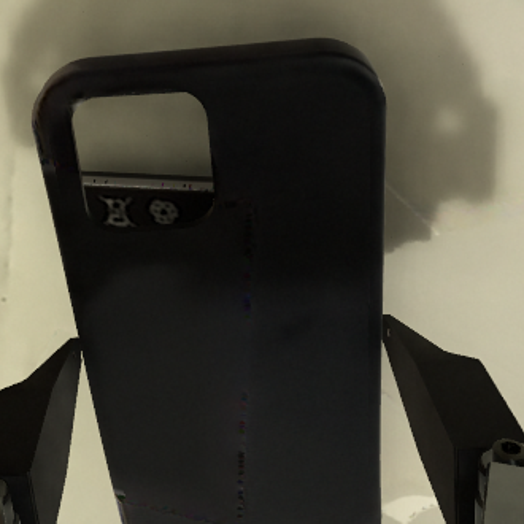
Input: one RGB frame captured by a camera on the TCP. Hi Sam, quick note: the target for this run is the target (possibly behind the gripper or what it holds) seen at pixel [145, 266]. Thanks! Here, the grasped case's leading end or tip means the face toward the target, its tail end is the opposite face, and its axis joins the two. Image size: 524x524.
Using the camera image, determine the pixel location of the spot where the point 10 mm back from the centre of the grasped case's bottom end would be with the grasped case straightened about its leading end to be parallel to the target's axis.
[219, 352]
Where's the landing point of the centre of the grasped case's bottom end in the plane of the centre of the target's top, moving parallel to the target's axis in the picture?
[243, 289]
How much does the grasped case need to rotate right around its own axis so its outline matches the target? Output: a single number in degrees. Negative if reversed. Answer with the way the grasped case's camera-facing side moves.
0
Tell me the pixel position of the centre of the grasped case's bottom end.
[229, 327]
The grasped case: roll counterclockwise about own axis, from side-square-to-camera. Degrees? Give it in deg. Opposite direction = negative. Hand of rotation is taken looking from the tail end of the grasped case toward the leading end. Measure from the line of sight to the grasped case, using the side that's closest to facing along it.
+2
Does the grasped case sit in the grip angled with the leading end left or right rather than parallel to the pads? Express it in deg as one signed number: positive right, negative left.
0
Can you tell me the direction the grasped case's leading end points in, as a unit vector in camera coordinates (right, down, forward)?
[0.05, -0.48, 0.87]
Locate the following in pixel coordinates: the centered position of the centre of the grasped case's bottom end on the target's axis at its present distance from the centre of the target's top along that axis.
[125, 301]
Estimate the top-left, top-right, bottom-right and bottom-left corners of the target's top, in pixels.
[49, 179], [227, 189], [241, 352], [77, 331]
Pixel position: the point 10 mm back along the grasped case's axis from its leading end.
[231, 355]
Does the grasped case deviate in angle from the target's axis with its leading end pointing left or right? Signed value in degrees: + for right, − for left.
-16
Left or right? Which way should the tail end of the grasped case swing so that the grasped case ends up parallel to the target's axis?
Left
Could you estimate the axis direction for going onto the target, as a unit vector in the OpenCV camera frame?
[0.32, -0.42, 0.85]
